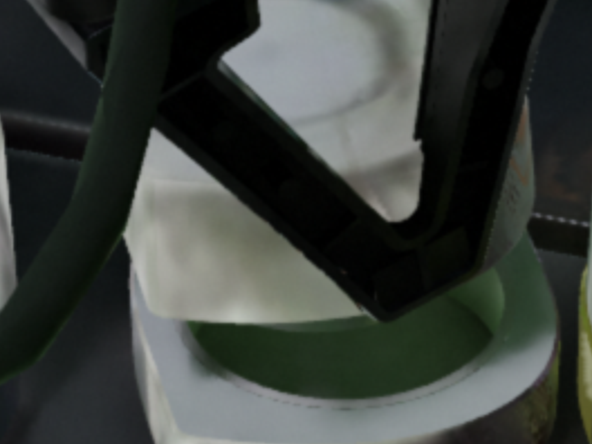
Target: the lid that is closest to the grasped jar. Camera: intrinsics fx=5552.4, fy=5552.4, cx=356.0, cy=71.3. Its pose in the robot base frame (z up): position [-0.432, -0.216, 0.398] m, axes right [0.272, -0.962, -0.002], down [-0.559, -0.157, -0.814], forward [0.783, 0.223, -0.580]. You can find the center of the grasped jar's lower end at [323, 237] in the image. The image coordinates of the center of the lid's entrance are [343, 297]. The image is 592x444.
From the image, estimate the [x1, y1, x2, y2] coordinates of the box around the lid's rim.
[187, 203, 501, 396]
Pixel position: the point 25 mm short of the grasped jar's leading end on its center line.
[311, 68]
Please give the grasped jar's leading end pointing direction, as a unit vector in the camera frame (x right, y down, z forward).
[0.05, 0.80, 0.59]
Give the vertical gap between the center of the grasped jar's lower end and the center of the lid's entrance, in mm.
6.1 mm
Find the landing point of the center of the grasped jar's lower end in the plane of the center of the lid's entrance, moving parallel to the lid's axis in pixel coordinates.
[323, 278]
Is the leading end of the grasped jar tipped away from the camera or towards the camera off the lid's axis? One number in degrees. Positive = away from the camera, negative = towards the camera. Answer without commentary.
1.1
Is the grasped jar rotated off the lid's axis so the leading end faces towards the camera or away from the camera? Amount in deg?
Away, 1.1°
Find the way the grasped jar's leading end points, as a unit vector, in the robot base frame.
[0.03, -0.04, -1.00]
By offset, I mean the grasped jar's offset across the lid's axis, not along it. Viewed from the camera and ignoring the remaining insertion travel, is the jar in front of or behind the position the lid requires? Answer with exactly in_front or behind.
behind
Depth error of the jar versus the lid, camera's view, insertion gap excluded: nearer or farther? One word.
farther
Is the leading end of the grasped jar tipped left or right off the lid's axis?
Right
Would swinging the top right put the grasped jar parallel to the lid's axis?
Yes
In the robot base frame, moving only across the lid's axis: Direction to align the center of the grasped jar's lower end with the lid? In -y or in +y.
-y
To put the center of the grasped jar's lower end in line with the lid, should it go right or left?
Right
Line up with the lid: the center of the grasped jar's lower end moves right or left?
Right
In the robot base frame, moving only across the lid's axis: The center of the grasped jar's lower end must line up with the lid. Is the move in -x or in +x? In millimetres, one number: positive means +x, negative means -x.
-3.0
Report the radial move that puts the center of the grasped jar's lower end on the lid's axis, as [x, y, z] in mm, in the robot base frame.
[-3.0, -3.3, 0.0]
